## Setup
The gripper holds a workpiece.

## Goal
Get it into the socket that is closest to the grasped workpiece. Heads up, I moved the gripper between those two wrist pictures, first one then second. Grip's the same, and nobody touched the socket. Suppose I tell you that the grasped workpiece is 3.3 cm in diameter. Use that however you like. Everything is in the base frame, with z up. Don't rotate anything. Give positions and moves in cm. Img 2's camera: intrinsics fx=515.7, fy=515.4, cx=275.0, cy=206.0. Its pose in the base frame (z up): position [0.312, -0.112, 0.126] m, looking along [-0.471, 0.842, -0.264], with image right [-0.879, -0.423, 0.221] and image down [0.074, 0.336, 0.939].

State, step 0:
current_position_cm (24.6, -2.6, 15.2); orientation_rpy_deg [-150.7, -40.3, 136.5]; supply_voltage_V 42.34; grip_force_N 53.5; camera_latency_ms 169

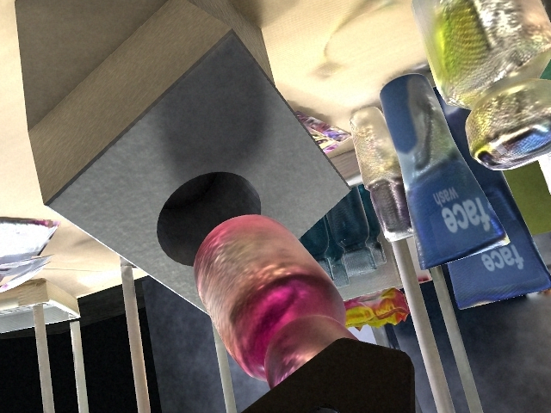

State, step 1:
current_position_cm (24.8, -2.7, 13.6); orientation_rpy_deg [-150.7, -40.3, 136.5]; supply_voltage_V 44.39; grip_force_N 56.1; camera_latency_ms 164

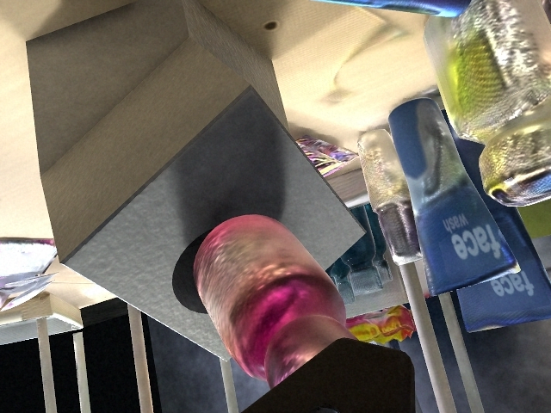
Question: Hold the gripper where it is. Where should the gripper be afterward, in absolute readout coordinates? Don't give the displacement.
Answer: (24.8, -2.7, 13.6)

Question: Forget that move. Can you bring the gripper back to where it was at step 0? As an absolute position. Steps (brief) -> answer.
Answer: Now at (24.8, -2.7, 13.6)
Move by (-0.2, 0.1, 1.6)
x: 24.8 - 0.2 = 24.6
y: -2.7 + 0.1 = -2.6
z: 13.6 + 1.6 = 15.2
=> (24.6, -2.6, 15.2)
